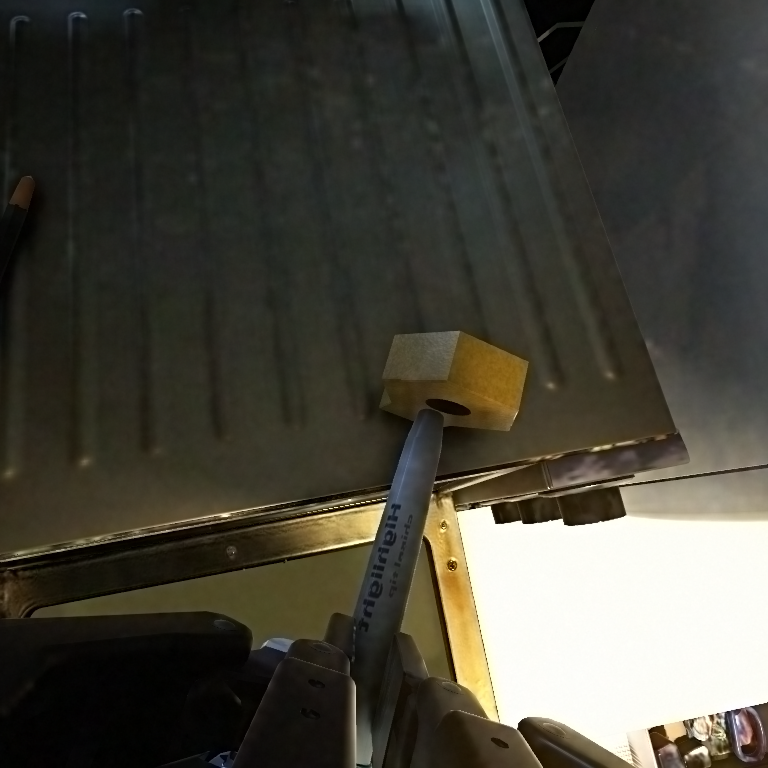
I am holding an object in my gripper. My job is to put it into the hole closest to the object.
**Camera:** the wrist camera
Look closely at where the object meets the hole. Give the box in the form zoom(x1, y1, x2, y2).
zoom(350, 360, 510, 520)
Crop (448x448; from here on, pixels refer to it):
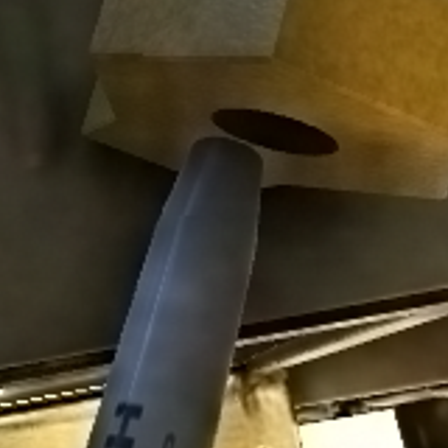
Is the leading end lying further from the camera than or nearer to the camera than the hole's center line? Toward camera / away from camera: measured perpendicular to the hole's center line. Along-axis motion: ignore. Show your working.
Leading end at (227, 154), hole at (274, 132)
Gap along the axis ≈ 3.2 mm
Pushed straight in, it lands at (234, 130)
Its miss has a component of 8.2 px further from the camera
Scale that way ≈ 2.16 px/mm
Offset = 8.2 / 2.16 = 3.8 mm
Answer: further
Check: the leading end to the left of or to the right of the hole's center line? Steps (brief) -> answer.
Leading end at (227, 154), hole at (274, 132)
Gap along the axis ≈ 3.2 mm
Pushed straight in, it lands at (234, 130)
Its miss has a component of 39.4 px to the left
Scale that way ≈ 8.05 px/mm
Offset = 39.4 / 8.05 = 4.9 mm
Answer: left
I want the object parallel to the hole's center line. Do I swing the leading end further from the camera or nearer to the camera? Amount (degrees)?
12 degrees nearer
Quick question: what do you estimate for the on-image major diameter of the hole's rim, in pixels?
131
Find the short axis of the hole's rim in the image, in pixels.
36
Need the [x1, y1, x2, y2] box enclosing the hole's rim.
[211, 108, 338, 155]
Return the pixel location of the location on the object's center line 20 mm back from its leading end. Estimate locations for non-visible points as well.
(189, 299)
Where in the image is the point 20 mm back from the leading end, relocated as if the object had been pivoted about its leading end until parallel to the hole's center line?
(187, 307)
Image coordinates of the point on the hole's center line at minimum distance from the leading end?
(268, 156)
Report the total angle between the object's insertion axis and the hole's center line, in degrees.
12
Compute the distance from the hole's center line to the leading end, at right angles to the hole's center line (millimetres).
6.2
